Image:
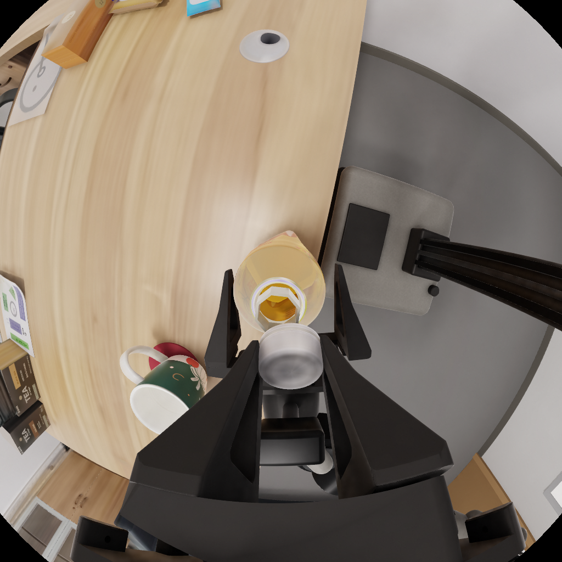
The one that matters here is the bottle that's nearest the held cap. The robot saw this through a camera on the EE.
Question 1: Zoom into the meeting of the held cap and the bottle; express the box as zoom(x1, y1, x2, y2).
zoom(240, 250, 370, 380)
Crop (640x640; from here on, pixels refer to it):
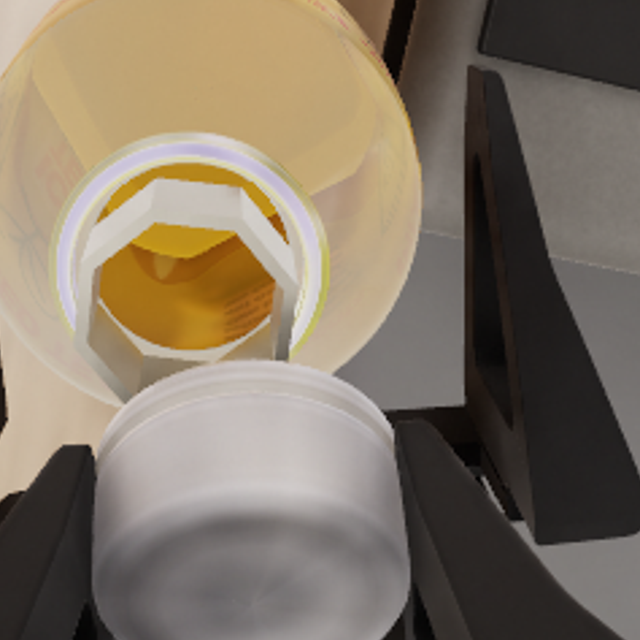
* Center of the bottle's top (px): (184, 317)
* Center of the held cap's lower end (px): (247, 475)
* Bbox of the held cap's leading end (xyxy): [94, 358, 399, 573]
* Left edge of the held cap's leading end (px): (94, 474)
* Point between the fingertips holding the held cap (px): (247, 478)
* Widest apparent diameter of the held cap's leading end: 306 px
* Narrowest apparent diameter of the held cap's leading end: 213 px
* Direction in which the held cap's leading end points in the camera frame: [0.00, -0.51, 0.86]
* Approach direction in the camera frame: [0.02, -0.22, 0.97]
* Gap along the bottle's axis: 10.9 mm
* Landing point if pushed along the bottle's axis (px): (246, 427)
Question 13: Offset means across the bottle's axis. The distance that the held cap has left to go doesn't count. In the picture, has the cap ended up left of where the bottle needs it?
No
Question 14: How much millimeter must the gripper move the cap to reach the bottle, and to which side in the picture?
6.6 mm to the left
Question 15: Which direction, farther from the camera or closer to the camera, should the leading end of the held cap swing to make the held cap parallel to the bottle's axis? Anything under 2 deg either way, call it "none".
Farther
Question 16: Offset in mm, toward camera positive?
-12.3 mm
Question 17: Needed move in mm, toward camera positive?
12.3 mm
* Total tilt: 18 deg
